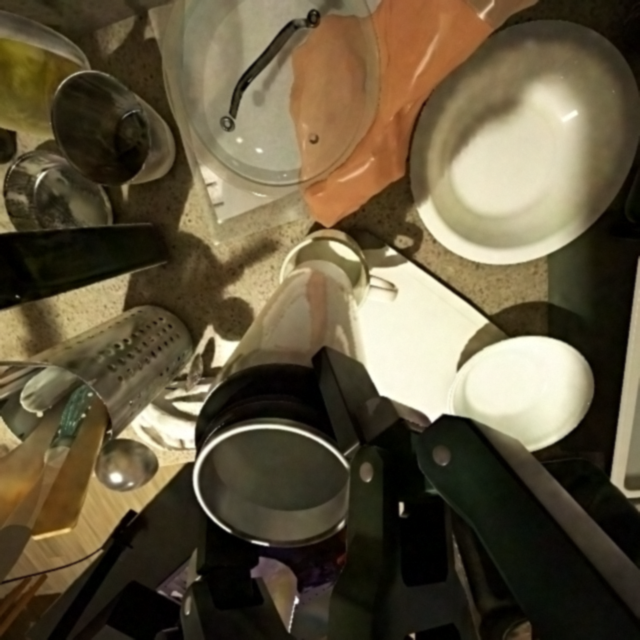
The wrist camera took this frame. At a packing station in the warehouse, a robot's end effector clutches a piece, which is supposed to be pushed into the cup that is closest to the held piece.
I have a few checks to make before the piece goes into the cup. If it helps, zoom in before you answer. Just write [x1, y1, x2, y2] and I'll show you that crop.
[120, 170, 480, 530]
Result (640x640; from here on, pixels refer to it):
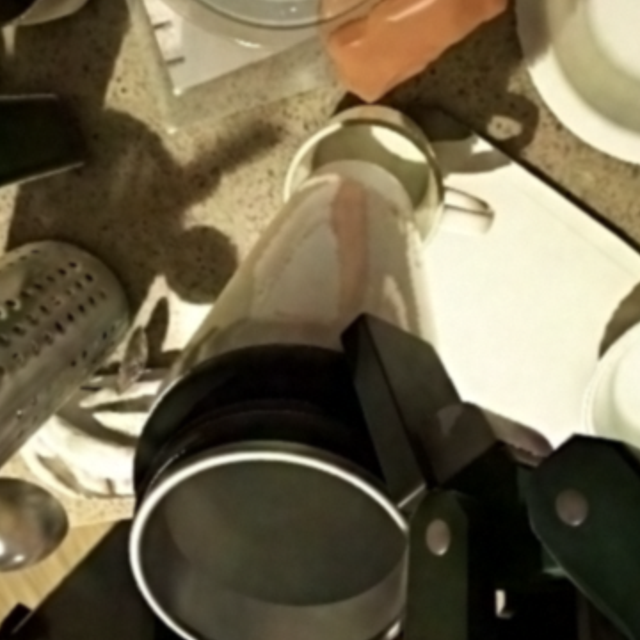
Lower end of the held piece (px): (350, 223)
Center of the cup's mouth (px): (363, 200)
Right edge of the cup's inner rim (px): (438, 202)
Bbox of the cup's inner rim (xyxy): [291, 125, 436, 270]
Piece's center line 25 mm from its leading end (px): (347, 237)
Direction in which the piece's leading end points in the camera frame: [0.05, -0.36, 0.93]
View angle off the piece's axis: 17°
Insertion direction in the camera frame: [0.07, -0.34, 0.94]
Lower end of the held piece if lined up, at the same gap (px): (361, 210)
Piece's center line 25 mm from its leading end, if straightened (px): (347, 236)
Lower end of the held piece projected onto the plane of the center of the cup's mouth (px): (353, 213)

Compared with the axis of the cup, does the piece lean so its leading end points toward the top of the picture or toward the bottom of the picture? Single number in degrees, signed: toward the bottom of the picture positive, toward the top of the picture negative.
-1

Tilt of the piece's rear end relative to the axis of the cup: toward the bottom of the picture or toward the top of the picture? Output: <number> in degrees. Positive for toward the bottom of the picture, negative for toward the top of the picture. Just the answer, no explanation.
1

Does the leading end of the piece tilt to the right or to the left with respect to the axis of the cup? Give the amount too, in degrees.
1° left

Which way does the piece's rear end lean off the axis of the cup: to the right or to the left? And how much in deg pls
1° right

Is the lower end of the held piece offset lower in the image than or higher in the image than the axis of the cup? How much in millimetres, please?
7.4 mm lower

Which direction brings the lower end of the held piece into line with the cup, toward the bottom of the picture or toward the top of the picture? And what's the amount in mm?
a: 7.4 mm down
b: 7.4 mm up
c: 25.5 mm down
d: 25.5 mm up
b
